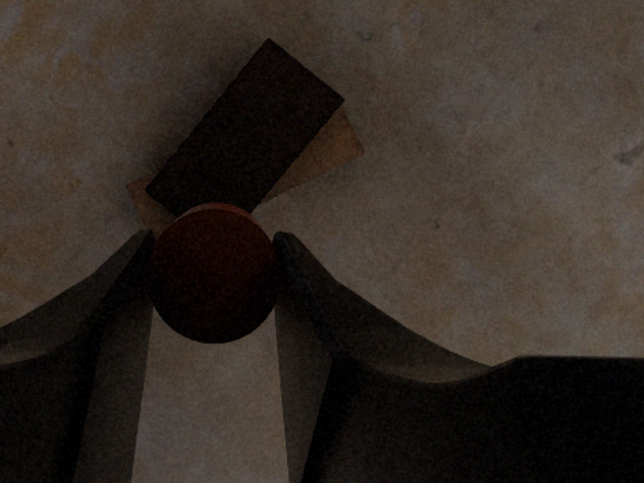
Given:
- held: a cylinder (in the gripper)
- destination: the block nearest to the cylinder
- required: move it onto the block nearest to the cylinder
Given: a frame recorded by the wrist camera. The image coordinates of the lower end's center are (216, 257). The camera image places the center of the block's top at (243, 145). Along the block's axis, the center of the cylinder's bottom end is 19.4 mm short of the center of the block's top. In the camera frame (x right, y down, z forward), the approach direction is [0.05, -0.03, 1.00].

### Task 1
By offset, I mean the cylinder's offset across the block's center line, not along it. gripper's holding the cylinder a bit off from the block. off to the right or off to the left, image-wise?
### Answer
to the left
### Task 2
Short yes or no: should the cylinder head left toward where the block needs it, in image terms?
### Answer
No
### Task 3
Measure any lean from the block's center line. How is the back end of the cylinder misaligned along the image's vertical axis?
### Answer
Tilted up
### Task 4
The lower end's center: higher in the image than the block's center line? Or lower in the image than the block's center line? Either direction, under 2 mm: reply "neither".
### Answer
lower
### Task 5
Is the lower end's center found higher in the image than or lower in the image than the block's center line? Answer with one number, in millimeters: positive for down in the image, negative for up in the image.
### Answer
30.4
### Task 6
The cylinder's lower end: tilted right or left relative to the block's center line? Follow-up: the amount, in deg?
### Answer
1 deg left
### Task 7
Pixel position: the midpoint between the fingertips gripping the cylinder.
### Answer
(215, 228)
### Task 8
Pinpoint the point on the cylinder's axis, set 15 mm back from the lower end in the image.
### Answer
(215, 266)
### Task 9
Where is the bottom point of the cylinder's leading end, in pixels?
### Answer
(216, 312)
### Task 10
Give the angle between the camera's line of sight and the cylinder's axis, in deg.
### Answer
8
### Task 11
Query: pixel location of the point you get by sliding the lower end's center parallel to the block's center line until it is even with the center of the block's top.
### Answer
(219, 245)
